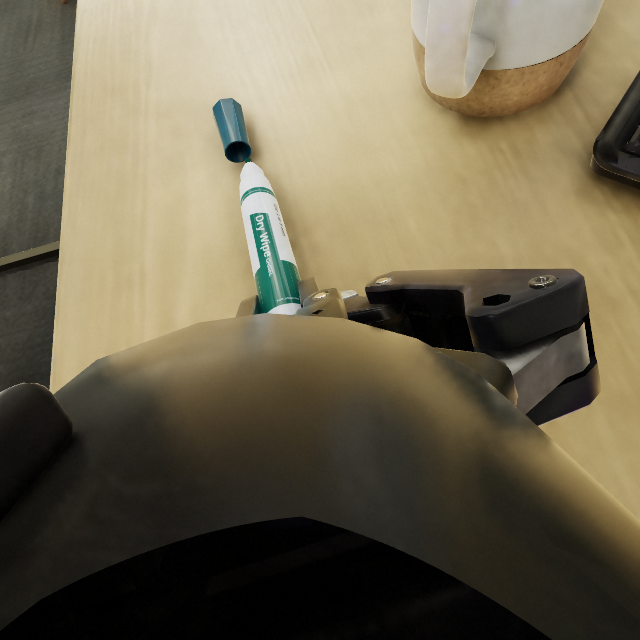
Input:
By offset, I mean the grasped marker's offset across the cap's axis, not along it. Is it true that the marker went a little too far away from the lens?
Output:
Yes
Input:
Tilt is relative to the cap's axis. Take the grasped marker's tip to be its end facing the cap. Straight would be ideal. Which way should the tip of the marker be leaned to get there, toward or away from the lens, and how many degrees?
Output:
Toward the lens, 9°
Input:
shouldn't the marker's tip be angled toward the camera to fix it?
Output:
yes
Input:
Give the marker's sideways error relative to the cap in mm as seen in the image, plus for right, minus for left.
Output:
+4.2 mm
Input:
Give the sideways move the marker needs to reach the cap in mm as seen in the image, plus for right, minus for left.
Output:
-4.2 mm
